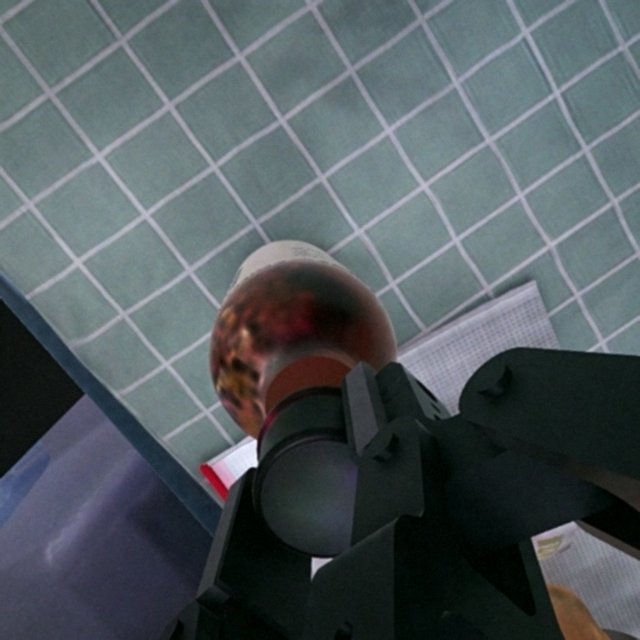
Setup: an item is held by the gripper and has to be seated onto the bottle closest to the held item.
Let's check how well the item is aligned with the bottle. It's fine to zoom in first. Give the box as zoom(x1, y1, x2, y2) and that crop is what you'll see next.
zoom(180, 310, 410, 540)
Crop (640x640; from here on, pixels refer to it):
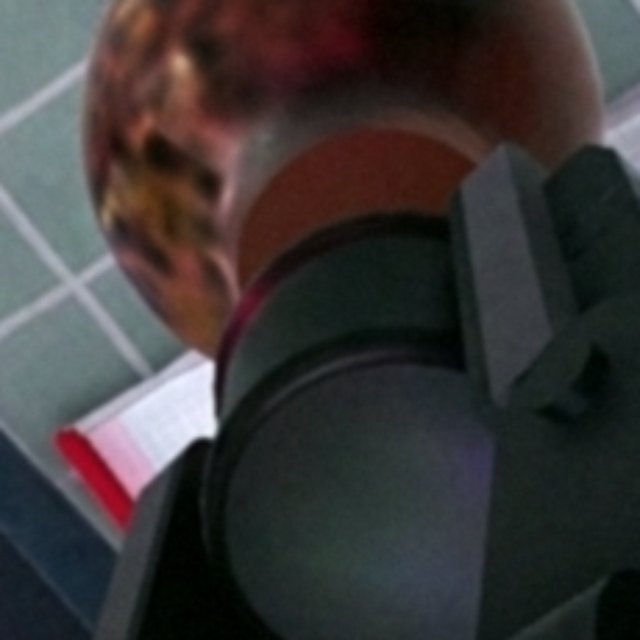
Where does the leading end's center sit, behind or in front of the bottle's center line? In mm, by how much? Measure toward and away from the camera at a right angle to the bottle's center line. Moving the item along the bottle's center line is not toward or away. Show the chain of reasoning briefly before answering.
Leading end at (404, 386), bottle at (379, 265)
Gap along the axis ≈ 7.6 mm
Pushed straight on, it lands at (395, 347)
Its miss has a component of 83.4 px away from the viewer
Scale that way ≈ 9.9 px/mm
Offset = 83.4 / 9.9 = 8.4 mm
So: Behind, 8.4 mm
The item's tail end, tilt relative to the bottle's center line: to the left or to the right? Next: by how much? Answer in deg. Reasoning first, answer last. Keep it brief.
Leading end at (404, 386)
20 mm back along its center line: (404, 519)
If it were straight, that would be at (435, 515)
The difference has a component of 32.0 px to the left
At about 13.53 px/mm, that's 32.0 / 13.53 = 2.4 mm
Its tail end leans asin(2.4 / 20) = 7° that way, so its leading end points to the right
So: Left, 7 deg
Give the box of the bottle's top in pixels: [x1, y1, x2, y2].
[235, 128, 519, 395]
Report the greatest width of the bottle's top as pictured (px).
285 px
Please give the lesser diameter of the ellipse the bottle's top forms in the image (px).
262 px
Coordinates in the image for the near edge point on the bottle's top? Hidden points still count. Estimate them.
(346, 132)
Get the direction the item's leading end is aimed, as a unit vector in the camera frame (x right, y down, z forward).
[0.01, -0.24, 0.97]
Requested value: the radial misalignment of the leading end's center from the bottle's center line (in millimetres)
8.4 mm
